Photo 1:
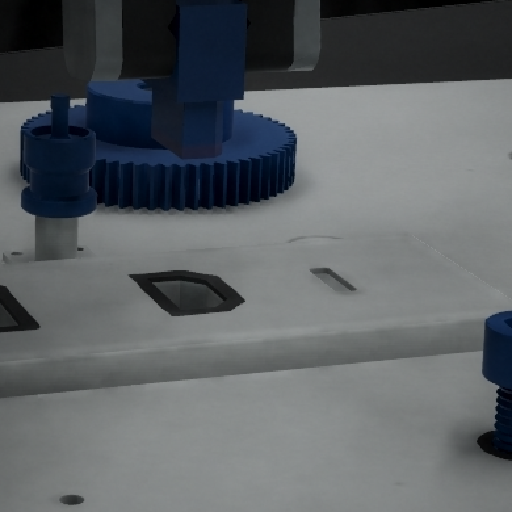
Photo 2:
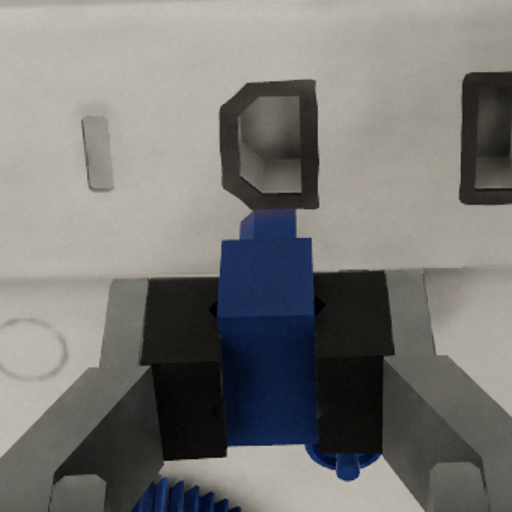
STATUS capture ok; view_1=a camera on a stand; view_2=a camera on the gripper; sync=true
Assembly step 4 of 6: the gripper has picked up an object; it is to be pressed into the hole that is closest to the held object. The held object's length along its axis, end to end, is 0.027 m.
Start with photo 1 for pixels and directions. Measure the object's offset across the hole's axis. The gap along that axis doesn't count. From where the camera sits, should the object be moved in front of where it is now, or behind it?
in front

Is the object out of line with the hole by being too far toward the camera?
No

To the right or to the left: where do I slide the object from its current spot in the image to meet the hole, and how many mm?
To the right, 1.1 mm

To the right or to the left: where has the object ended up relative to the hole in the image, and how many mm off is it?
To the left, 1.1 mm
